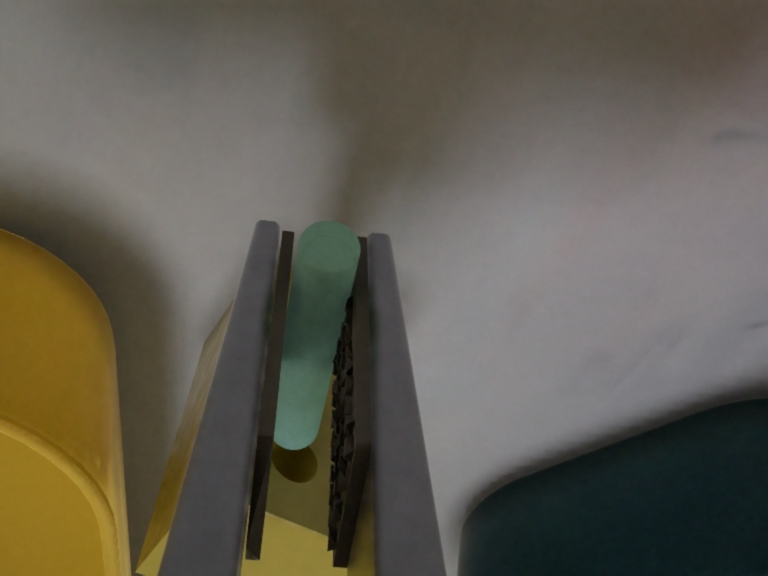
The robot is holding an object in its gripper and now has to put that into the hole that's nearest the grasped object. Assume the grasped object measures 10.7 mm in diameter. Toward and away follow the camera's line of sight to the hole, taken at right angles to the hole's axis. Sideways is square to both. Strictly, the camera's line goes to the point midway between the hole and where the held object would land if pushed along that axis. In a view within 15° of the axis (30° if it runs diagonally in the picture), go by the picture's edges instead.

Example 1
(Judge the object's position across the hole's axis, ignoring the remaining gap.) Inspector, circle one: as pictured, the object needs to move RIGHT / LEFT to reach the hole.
Right

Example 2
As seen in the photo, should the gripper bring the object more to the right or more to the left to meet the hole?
It should bring it more to the right.

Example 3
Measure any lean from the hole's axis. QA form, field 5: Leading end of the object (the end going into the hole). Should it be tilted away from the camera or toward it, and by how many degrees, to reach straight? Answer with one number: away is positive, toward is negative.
-26°

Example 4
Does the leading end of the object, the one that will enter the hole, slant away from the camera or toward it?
away

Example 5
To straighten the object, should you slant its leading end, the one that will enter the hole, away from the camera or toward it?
toward

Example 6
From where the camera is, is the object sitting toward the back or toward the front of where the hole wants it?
back

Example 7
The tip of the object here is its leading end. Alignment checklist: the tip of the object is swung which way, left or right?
right

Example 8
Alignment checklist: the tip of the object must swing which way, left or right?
left
